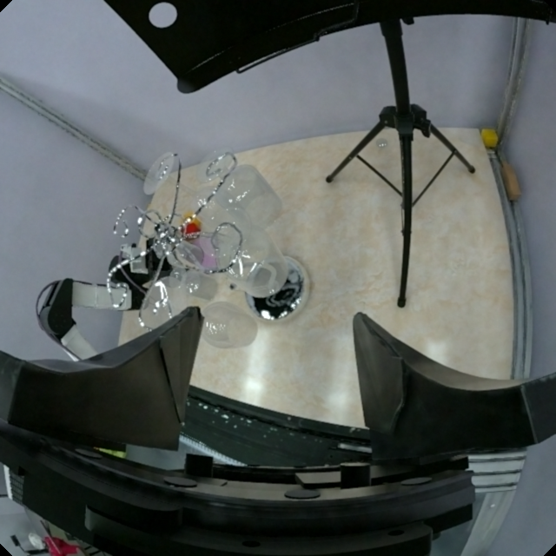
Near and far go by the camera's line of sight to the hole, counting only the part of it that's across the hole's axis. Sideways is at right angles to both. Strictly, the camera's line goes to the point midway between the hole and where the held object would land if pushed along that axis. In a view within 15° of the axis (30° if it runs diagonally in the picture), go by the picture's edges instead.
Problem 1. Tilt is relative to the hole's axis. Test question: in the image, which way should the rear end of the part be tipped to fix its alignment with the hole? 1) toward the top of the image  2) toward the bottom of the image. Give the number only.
1

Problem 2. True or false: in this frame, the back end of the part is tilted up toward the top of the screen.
False

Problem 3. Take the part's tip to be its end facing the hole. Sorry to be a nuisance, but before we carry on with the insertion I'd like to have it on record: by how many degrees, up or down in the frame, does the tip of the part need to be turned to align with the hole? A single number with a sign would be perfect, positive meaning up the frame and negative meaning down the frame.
-3°
